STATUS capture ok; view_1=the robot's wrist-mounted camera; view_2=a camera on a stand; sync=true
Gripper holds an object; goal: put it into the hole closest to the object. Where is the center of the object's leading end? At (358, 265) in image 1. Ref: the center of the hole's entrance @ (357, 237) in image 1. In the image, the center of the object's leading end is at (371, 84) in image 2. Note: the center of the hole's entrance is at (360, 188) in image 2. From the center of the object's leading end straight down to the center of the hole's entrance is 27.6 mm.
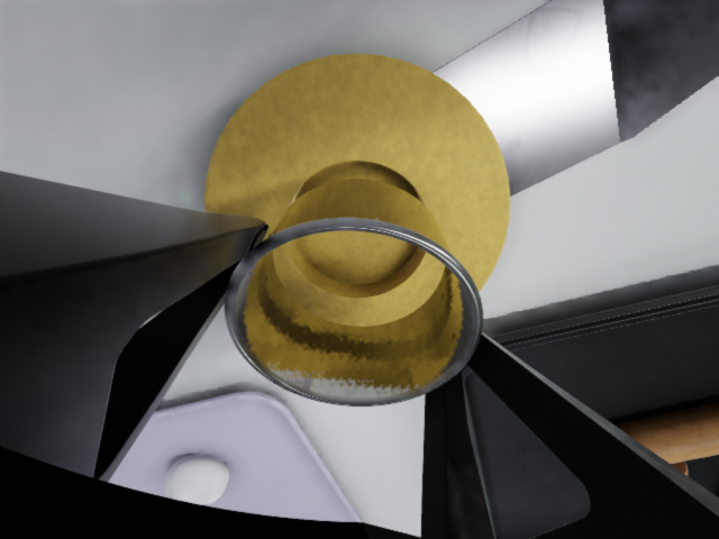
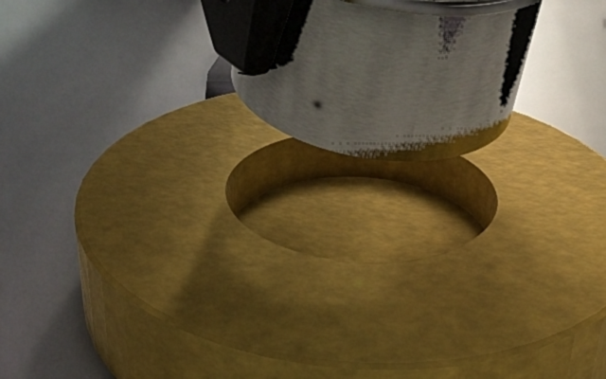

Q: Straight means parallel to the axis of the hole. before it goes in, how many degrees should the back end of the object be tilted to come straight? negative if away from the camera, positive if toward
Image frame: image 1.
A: +7°

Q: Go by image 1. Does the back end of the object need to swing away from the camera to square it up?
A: No

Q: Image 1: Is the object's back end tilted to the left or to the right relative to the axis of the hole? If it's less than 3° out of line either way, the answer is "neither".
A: neither

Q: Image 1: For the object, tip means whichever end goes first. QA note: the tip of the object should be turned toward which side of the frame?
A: Left

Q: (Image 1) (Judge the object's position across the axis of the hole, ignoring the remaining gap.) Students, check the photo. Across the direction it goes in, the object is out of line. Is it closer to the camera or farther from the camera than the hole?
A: Farther

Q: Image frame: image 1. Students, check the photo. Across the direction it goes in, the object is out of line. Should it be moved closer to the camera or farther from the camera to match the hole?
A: Closer
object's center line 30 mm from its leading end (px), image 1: (353, 322)
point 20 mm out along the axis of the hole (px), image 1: (356, 254)
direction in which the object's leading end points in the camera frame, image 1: [0.05, -0.57, 0.82]
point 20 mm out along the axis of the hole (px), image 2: (365, 114)
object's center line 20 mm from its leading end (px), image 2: (385, 5)
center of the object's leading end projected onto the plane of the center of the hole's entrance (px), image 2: (365, 188)
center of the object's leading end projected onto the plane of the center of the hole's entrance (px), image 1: (358, 239)
